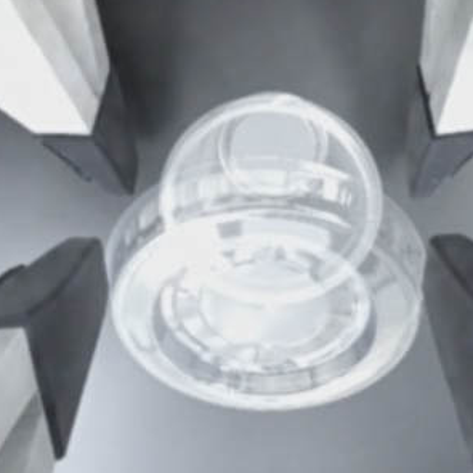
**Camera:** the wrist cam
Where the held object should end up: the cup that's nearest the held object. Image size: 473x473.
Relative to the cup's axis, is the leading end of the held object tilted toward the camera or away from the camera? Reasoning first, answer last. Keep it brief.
If it were straight, the held object would be seen about 28° from end-on
It's seen about 49° from end-on
Its tail end leans 49 - 28 = 21° away from the camera, so its leading end points toward the camera
Answer: toward

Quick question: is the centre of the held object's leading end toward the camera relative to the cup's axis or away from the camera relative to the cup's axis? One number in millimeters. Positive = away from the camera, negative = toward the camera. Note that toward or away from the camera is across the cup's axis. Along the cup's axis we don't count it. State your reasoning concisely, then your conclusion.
Leading end at (264, 280), cup at (269, 205)
Gap along the axis ≈ 41.0 mm
Pushed straight on, it lands at (270, 179)
Its miss has a component of 25.7 px toward the camera
Scale that way ≈ 4.8 px/mm
Offset = 25.7 / 4.8 = 5.4 mm
Answer: -5.4
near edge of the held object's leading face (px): (273, 155)
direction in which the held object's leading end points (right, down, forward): [0.04, -0.55, 0.83]
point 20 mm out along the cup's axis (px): (267, 250)
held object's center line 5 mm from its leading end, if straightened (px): (263, 298)
